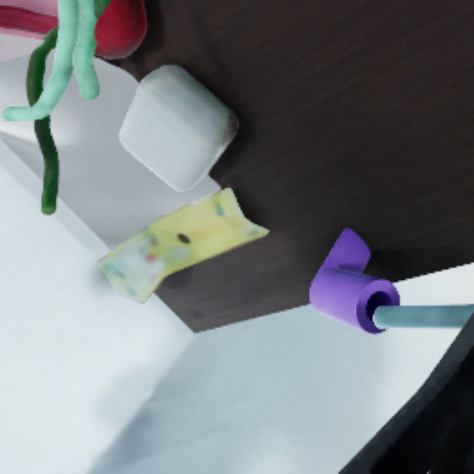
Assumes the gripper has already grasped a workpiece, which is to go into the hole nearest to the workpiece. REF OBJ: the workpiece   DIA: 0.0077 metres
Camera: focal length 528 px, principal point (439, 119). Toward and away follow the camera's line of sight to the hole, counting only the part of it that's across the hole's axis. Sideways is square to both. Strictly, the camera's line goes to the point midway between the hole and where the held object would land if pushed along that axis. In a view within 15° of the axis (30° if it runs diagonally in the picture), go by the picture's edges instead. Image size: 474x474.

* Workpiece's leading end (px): (381, 317)
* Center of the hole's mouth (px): (379, 306)
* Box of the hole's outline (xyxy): [365, 290, 391, 322]
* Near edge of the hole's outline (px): (366, 302)
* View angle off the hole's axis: 34°
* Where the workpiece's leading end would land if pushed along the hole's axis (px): (374, 314)
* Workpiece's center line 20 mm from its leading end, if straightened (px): (412, 328)

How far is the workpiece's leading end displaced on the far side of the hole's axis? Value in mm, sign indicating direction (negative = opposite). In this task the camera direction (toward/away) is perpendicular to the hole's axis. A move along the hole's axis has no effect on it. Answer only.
-0.8

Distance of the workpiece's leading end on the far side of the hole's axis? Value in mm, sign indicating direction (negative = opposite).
-0.8

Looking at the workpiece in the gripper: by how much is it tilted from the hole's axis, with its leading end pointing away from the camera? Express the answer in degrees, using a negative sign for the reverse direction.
-6

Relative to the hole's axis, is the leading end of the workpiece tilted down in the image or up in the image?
Down

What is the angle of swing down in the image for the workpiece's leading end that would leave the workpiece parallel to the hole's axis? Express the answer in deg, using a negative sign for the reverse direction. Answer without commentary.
-12
